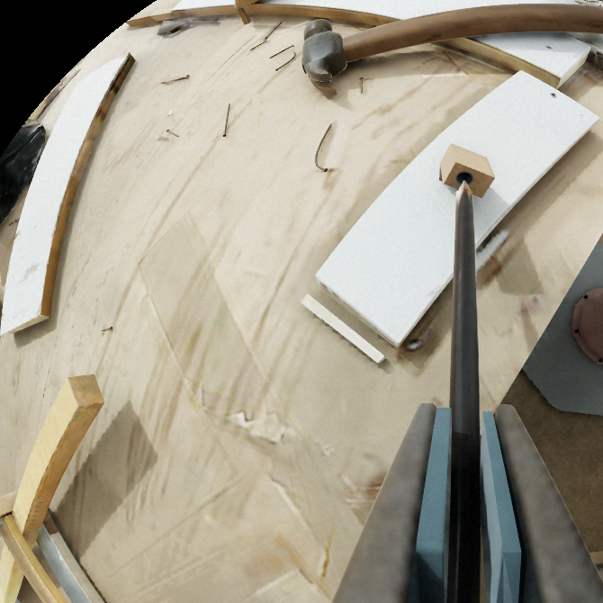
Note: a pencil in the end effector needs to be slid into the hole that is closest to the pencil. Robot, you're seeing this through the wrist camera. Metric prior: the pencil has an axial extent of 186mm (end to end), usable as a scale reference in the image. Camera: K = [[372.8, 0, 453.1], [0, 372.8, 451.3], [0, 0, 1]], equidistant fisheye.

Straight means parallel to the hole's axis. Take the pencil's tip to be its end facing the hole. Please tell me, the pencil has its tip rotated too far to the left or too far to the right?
Too far to the right.
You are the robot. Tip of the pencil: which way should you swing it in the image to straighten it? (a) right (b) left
b
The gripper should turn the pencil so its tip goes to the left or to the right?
So the tip goes to the left.
